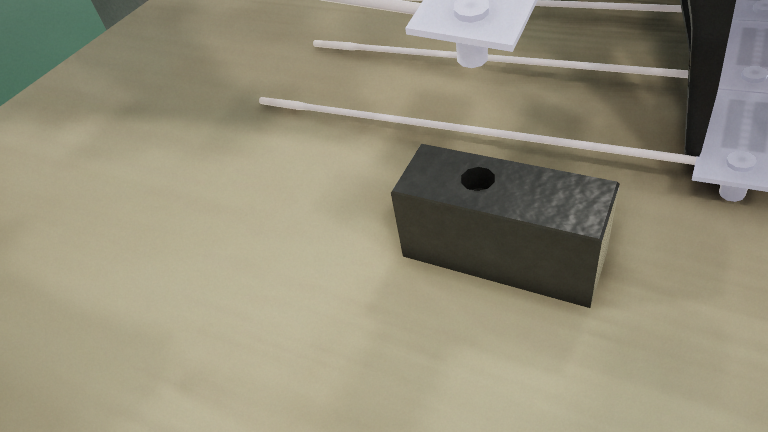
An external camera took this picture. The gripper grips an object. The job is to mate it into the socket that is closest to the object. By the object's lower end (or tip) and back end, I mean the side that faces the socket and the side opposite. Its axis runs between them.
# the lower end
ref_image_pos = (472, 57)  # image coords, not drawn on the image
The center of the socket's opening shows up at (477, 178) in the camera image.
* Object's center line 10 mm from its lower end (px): (471, 14)
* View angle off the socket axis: 46.4°
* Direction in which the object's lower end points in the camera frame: [0.13, 0.60, 0.79]
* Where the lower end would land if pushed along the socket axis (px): (477, 179)
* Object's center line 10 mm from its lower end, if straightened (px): (470, 11)
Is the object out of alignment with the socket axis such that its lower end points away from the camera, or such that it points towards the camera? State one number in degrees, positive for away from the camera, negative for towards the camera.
6.0
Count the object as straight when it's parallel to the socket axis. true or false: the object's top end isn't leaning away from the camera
true
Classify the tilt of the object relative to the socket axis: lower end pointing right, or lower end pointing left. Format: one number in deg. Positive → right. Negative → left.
-1.1
